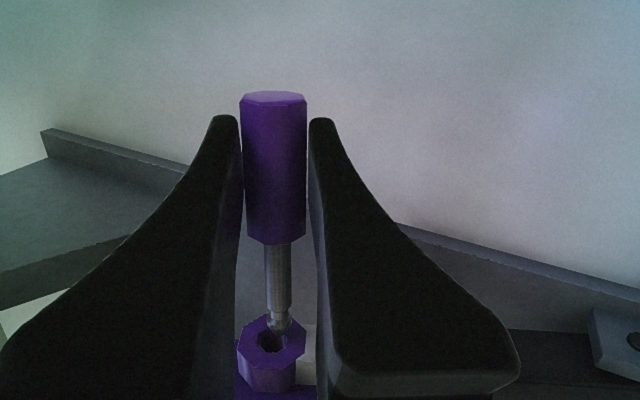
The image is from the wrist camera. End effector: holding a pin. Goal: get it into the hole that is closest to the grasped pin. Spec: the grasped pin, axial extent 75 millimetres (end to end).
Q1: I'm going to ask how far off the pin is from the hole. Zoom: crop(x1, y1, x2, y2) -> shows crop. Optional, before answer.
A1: crop(210, 260, 340, 390)
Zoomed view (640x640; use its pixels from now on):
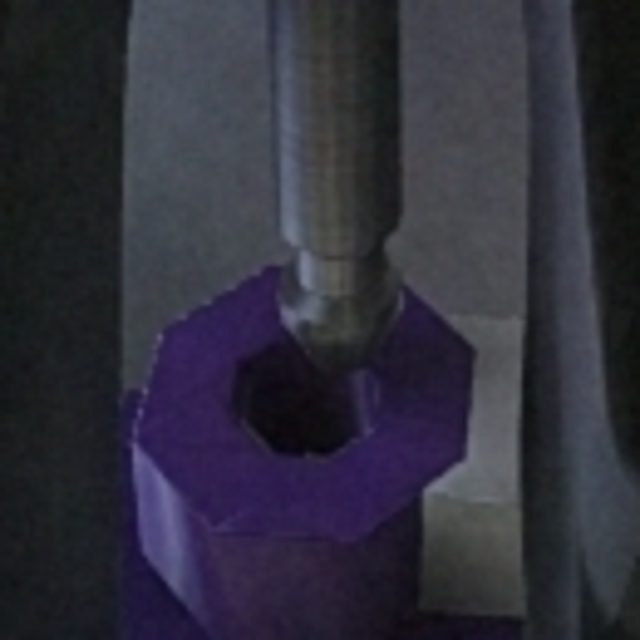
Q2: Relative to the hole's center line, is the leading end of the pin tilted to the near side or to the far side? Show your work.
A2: If it were straight, the pin would be seen about 42° from end-on
It's seen about 46° from end-on
Its back end leans 46 - 42 = 4° to the far side, so its leading end points to the near side
=> Near side
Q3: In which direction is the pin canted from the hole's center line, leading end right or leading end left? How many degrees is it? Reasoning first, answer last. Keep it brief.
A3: Leading end at [342, 353]
20 mm back along its center line: [336, 107]
If it were straight, that would be at [338, 122]
The difference has a component of 1.3 px left
At about 16.45 px/mm, that's 1.3 / 16.45 = 0.1 mm
Its back end leans asin(0.1 / 20) = 0° that way
=> 0°
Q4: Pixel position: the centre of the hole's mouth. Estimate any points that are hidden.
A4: [310, 394]
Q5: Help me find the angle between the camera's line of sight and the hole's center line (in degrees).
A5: 41°
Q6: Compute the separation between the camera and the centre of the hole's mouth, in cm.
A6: 13.8 cm
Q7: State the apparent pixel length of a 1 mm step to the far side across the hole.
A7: 12.0
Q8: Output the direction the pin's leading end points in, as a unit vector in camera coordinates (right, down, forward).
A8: [-0.03, 0.90, 0.43]
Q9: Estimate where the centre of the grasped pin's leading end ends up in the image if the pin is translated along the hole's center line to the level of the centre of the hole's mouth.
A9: [343, 390]
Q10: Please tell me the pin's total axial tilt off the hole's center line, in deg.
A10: 4°
